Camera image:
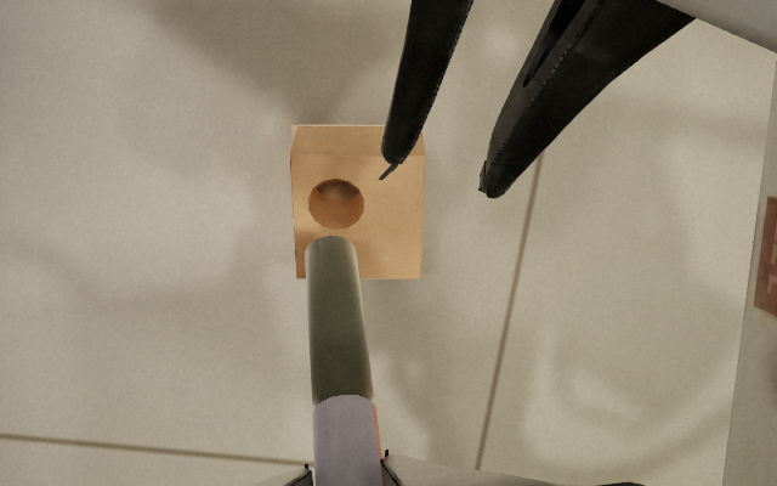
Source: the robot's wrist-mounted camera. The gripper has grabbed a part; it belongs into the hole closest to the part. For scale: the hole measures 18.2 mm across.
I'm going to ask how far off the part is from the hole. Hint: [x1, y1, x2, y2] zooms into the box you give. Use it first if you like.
[170, 130, 490, 450]
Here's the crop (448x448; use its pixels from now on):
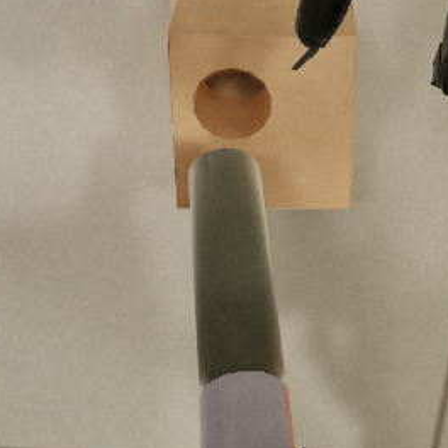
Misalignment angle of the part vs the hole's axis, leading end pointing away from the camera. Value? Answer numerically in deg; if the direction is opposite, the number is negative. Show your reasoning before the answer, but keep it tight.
If it were straight, the part would be seen about 29° from end-on
It's seen about 43° from end-on
Its rear end leans 43 - 29 = 14° away from the camera, so its leading end points towards the camera
Final answer: -14
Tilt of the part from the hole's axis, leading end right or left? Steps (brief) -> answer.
Leading end at (224, 171)
50 mm back along its center line: (241, 377)
If it were straight, that would be at (207, 324)
The difference has a component of 40.2 px right
At about 6.15 px/mm, that's 40.2 / 6.15 = 6.5 mm
Its rear end leans asin(6.5 / 50) = 7° that way, so its leading end points left
Final answer: left
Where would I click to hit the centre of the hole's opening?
(232, 104)
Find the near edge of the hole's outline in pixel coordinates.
(236, 68)
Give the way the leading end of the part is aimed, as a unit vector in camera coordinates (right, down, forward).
[-0.12, -0.67, 0.73]
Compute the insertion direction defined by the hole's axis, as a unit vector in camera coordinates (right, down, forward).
[-0.02, -0.47, 0.88]
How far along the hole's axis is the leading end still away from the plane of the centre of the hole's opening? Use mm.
32.3 mm
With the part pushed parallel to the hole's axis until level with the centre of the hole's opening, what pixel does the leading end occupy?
(231, 102)
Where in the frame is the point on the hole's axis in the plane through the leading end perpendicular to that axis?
(225, 173)
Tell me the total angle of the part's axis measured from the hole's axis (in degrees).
15 degrees
